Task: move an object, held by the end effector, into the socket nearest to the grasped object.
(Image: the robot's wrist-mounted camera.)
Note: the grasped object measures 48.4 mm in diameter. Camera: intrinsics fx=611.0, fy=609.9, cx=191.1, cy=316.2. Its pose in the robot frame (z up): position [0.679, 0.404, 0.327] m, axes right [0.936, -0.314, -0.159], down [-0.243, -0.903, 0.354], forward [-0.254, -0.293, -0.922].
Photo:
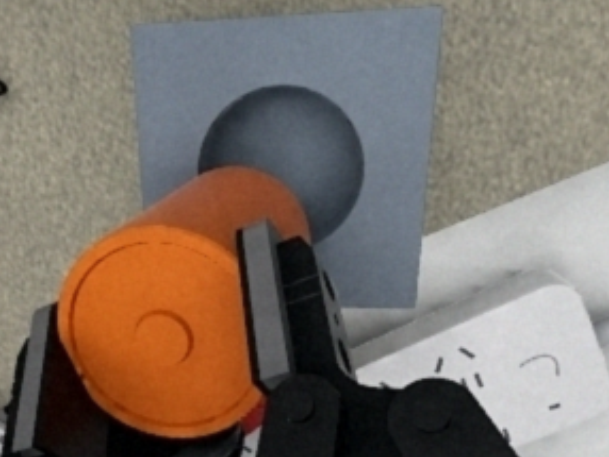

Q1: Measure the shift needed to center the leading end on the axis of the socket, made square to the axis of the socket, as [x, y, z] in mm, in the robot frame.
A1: [19.1, 16.3, 0.0]

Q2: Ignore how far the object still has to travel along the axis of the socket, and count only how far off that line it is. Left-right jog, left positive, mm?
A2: -12.9 mm

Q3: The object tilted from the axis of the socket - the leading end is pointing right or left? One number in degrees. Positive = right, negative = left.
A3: +6

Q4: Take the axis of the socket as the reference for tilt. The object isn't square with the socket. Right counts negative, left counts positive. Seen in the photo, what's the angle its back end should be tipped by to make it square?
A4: -6°

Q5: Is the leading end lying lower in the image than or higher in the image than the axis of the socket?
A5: Lower

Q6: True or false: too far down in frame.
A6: True

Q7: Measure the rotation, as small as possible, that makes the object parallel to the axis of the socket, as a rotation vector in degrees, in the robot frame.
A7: [1, 6, 0]

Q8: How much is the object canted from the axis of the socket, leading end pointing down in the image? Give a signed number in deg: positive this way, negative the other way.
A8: -1

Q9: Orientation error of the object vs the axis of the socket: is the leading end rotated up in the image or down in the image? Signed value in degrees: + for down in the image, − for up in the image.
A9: -1

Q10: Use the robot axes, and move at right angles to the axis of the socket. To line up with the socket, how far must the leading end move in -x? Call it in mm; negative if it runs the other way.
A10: -19.1

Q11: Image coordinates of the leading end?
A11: [235, 241]

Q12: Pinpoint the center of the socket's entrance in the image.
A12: [278, 172]

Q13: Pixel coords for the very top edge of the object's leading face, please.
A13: [236, 166]

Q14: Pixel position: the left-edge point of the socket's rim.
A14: [197, 171]

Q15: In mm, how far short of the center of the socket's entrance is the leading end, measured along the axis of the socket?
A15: Hard to tell when looking along the axis: probably 0 to 12 mm. A side view would settle it.

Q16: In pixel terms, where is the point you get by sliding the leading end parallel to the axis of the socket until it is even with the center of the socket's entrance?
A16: [236, 237]
